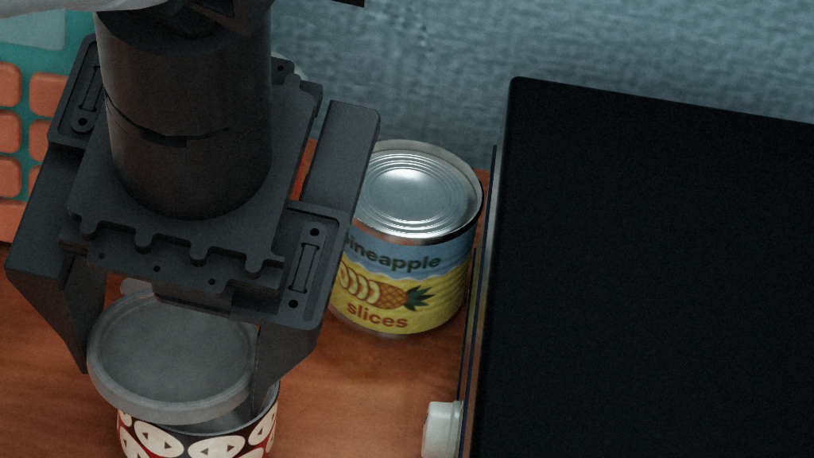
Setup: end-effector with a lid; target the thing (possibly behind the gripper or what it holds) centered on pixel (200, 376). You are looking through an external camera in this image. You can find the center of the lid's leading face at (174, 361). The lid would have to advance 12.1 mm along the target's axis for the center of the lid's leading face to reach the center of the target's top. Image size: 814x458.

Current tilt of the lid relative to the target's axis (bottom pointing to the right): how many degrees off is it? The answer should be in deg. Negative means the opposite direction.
1

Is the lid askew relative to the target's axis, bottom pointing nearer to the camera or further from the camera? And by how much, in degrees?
1° nearer

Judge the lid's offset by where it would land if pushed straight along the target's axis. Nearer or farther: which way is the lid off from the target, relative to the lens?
Nearer

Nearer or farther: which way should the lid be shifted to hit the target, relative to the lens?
Farther

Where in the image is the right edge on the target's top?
(281, 382)

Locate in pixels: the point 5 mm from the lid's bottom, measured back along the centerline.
(174, 352)

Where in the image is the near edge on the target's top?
(195, 437)

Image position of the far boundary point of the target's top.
(204, 318)

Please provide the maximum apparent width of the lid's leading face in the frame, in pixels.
174

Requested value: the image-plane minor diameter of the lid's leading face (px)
124

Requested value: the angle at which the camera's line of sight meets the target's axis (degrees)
43

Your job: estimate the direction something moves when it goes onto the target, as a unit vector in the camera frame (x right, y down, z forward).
[-0.12, 0.73, 0.67]

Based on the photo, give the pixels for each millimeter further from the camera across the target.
1.9

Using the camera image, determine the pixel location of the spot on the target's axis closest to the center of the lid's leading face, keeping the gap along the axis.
(202, 354)

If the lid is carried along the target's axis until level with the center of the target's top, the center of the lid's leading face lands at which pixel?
(172, 383)

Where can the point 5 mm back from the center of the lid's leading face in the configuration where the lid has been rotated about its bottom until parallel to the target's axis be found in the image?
(175, 352)

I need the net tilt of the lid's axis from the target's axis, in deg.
1
